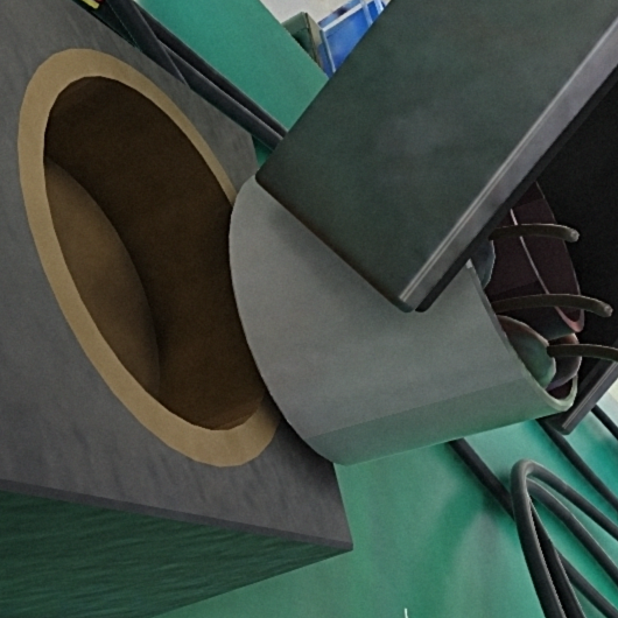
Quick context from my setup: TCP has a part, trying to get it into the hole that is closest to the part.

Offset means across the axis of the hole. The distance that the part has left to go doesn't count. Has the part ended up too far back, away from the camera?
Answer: Yes
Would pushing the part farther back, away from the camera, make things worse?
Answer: Yes
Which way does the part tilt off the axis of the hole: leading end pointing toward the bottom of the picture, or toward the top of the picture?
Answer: Up
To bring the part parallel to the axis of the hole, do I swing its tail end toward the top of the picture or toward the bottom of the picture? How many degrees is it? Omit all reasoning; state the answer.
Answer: Up, 4 degrees
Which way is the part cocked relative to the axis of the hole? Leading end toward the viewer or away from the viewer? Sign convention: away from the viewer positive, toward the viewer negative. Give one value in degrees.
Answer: 4
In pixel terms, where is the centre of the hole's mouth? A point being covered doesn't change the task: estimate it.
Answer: (169, 242)
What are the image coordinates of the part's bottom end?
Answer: (310, 312)
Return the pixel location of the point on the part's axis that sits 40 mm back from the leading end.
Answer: (563, 225)
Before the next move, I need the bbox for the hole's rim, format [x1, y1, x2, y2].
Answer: [43, 76, 270, 430]
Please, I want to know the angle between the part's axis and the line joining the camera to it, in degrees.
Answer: 65 degrees
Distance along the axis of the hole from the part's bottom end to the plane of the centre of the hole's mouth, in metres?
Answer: 0.004 m
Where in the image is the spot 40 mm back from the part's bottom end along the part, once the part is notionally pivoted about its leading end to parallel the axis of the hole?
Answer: (556, 204)
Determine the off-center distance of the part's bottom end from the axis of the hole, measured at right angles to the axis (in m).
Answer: 0.032 m
